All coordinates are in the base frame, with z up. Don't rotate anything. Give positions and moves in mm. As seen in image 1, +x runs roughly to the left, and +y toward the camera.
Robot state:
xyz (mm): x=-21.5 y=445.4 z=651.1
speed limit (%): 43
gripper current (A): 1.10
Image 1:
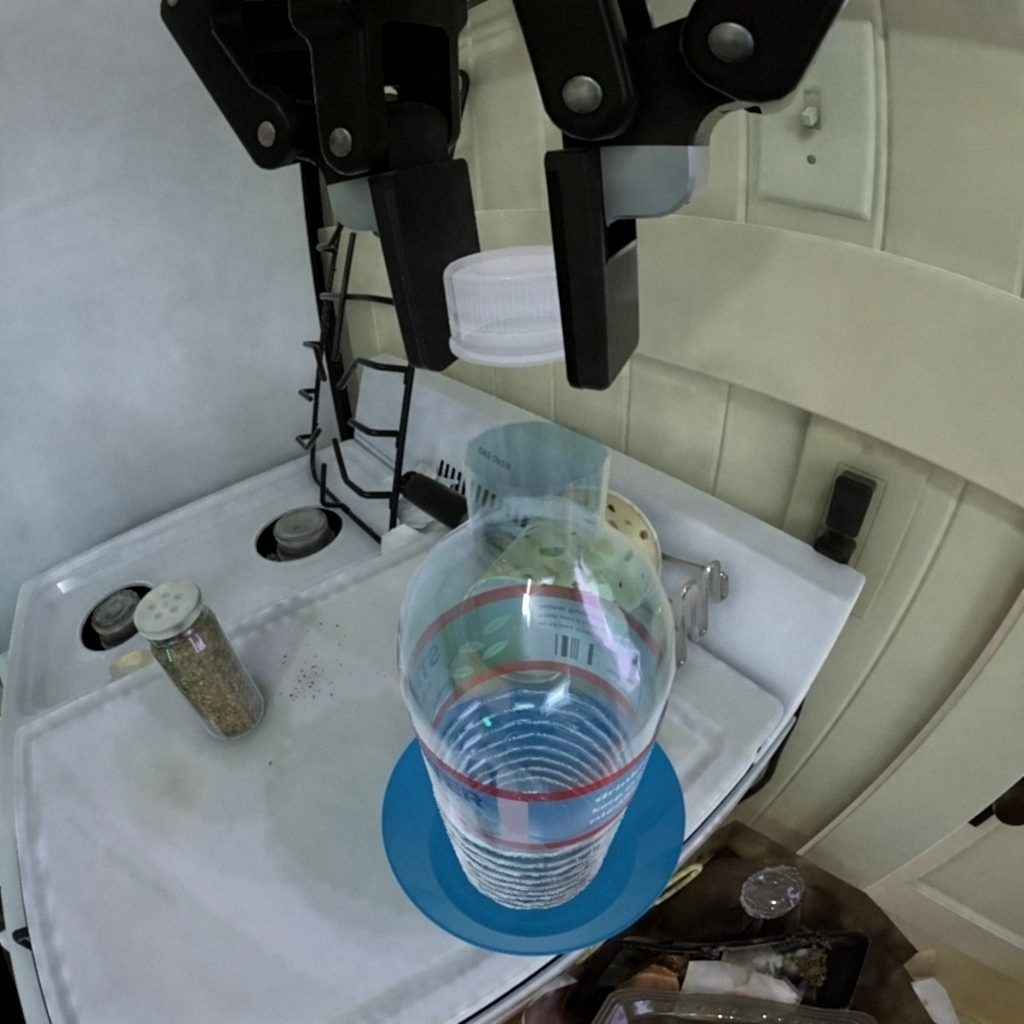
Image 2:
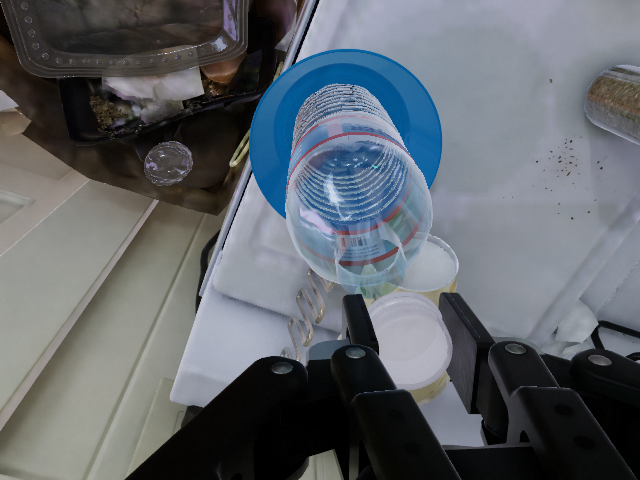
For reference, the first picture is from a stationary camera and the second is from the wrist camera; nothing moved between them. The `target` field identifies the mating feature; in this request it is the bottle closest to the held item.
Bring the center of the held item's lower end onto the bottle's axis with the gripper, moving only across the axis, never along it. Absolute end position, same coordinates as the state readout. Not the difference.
x=-22.5 y=462.3 z=651.1
